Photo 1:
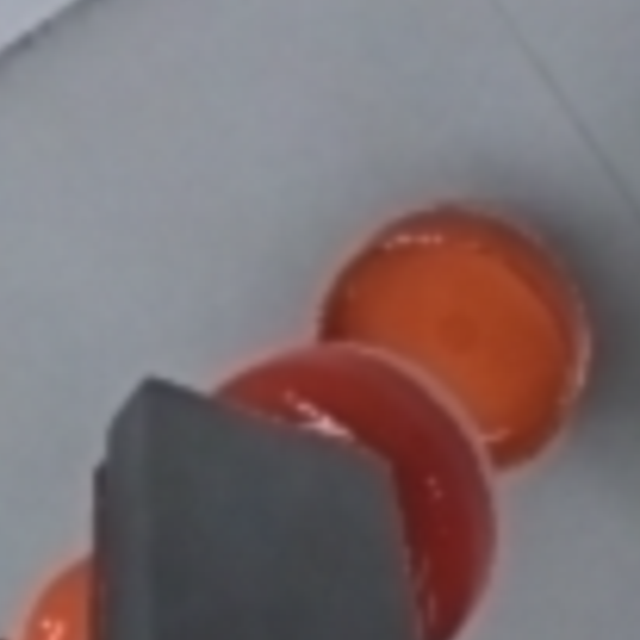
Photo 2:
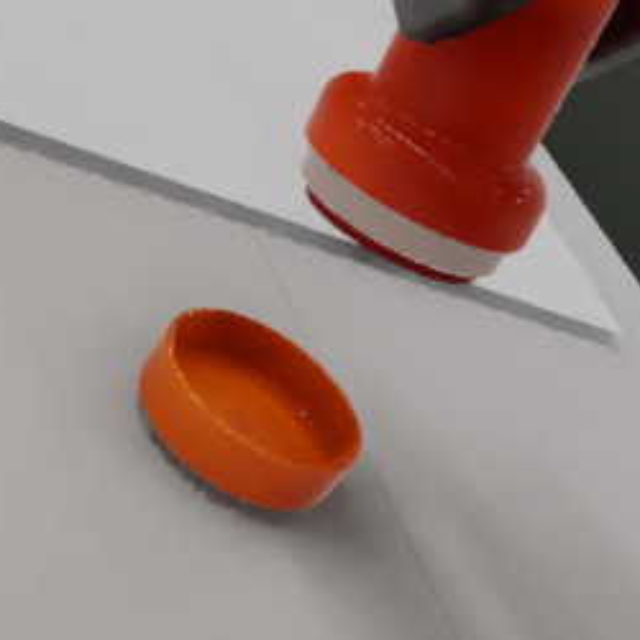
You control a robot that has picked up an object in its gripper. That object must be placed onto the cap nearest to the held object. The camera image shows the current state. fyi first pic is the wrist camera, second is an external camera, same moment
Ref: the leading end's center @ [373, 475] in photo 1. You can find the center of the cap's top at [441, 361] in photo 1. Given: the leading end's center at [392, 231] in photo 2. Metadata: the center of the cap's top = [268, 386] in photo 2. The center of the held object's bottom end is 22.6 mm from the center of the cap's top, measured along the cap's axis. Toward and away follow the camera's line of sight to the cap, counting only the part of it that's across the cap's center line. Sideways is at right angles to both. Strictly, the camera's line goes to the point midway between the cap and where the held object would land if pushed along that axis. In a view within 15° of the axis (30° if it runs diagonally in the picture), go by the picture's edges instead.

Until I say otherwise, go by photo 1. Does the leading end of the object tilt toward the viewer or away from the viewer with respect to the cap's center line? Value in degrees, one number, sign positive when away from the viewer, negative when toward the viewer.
2
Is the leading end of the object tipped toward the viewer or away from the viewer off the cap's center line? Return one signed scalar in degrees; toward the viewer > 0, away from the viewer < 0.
-2
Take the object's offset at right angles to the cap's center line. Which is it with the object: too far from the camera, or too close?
Too close to the camera, 2.0 mm.
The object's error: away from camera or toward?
Toward the camera.
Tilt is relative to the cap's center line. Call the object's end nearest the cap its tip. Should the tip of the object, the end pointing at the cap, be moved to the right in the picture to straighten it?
No
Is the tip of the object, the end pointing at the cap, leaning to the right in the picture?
Yes
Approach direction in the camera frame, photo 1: [0.24, -0.27, 0.93]
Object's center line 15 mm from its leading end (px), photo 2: [460, 102]
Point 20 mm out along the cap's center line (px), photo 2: [370, 253]
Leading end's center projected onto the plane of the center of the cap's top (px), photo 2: [276, 382]
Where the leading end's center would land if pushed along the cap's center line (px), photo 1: [448, 343]
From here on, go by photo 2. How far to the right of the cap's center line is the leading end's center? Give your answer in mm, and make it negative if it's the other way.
0.4
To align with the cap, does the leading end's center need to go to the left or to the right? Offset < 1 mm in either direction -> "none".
none
